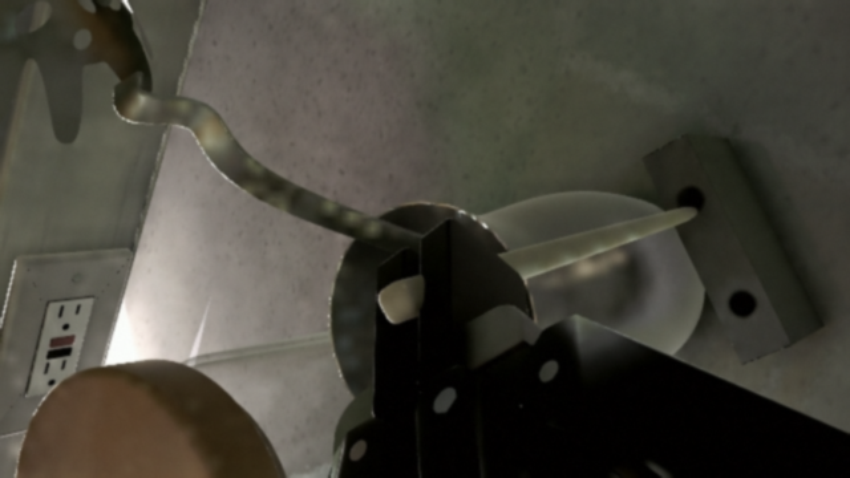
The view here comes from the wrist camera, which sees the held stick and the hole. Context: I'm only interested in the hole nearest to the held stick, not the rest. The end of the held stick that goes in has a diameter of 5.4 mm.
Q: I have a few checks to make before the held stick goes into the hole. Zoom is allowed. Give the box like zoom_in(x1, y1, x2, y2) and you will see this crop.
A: zoom_in(620, 120, 760, 260)
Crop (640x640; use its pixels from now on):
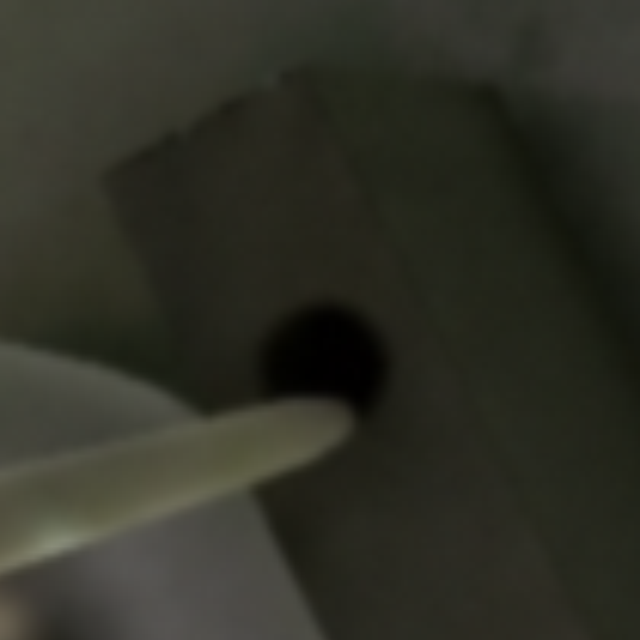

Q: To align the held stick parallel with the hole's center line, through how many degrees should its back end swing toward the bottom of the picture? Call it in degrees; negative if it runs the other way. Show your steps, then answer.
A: Leading end at [340, 417]
50 mm back along its center line: [193, 463]
If it were straight, that would be at [111, 437]
The difference has a component of 31.0 px toward the bottom of the picture
At about 13.63 px/mm, that's 31.0 / 13.63 = 2.3 mm
Its back end leans asin(2.3 / 50) = 3° that way, so its leading end points toward the top of the picture
=> -3

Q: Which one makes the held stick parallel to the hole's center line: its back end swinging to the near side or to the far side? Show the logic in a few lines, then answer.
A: Leading end at [340, 417]
50 mm back along its center line: [193, 463]
If it were straight, that would be at [111, 437]
The difference has a component of 77.5 px to the near side
At about 13.21 px/mm, that's 77.5 / 13.21 = 5.9 mm
Its back end leans asin(5.9 / 50) = 7° that way, so its leading end points to the far side
=> far side

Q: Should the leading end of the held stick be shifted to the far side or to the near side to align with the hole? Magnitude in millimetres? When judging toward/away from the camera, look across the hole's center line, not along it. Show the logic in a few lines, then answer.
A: Leading end at [340, 417], hole at [323, 366]
Gap along the axis ≈ 2.3 mm
Pushed straight in, it lands at [349, 417]
Its miss has a component of 23.1 px to the near side
Scale that way ≈ 11.85 px/mm
Offset = 23.1 / 11.85 = 1.9 mm
=> far side, 1.9 mm

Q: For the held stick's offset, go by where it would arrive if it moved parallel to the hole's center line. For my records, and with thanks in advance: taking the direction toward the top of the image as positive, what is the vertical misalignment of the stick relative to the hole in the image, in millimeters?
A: -4.4 mm

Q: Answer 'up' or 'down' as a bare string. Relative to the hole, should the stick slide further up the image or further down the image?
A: up
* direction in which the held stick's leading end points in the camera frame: [0.47, -0.09, 0.88]
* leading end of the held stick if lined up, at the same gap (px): [314, 367]
